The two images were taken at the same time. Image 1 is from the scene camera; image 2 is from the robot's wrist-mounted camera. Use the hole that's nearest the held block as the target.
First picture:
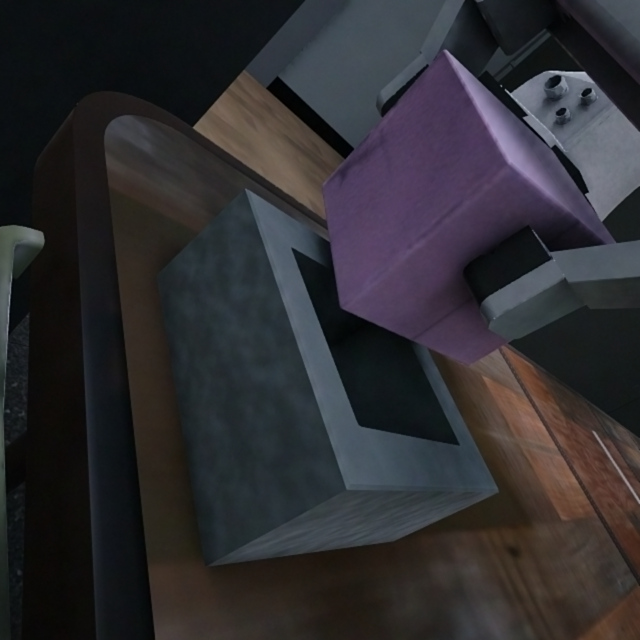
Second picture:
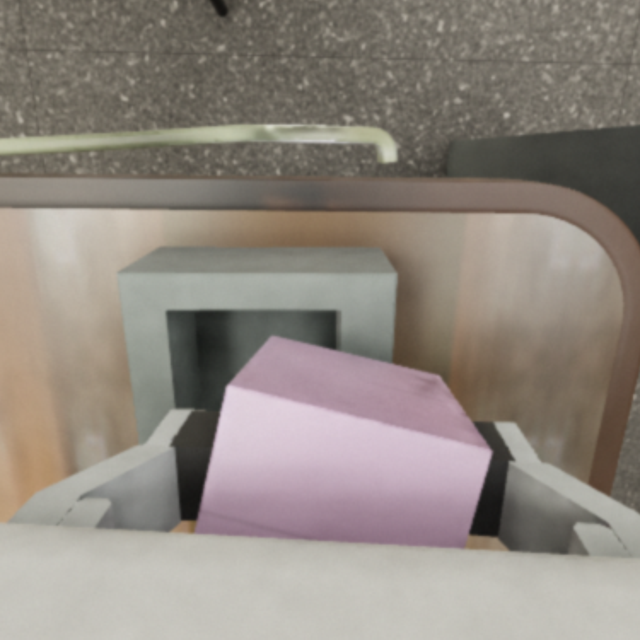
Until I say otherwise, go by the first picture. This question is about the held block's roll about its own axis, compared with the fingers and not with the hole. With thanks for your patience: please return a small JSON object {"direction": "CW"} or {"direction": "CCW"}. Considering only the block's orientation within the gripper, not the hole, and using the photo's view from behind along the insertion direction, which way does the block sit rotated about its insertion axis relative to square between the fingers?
{"direction": "CW"}
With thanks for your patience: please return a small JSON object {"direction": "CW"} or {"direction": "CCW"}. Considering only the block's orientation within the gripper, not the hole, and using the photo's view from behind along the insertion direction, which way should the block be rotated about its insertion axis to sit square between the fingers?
{"direction": "CCW"}
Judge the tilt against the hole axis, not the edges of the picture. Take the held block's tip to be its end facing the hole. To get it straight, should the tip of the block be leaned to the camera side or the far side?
Lean it 12° to the camera side.
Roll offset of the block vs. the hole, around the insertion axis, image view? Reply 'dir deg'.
cw 13
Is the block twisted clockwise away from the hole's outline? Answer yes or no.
Yes
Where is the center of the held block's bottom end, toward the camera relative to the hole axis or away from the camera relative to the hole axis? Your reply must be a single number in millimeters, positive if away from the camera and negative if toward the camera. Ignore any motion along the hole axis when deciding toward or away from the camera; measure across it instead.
20.9
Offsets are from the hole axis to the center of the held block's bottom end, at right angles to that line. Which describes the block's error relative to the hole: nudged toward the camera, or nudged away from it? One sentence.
It's nudged away from the camera.
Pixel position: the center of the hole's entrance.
[379, 350]
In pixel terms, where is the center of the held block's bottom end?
[393, 275]
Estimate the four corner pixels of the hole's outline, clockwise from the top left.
[290, 246], [391, 304], [460, 446], [358, 426]
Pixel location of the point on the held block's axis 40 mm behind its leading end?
[504, 180]
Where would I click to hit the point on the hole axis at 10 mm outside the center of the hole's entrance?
[409, 330]
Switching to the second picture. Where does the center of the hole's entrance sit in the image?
[256, 389]
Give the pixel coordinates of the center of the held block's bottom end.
[335, 436]
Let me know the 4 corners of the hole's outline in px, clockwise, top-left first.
[165, 309], [341, 309], [338, 460], [180, 460]
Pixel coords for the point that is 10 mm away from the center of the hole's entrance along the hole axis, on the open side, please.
[252, 406]
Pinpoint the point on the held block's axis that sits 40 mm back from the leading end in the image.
[330, 514]
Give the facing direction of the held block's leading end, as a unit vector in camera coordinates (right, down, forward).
[0.06, -0.10, 0.99]
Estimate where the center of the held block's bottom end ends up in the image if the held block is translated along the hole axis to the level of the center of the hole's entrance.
[333, 417]
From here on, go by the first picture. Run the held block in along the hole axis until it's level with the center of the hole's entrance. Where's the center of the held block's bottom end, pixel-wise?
[367, 294]
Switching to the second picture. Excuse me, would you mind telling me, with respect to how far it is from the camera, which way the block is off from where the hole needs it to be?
Too far from the camera
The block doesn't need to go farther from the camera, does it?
No, it doesn't.
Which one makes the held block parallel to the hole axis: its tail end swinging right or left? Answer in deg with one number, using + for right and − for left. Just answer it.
5
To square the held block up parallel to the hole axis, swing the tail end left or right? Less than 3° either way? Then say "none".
Right
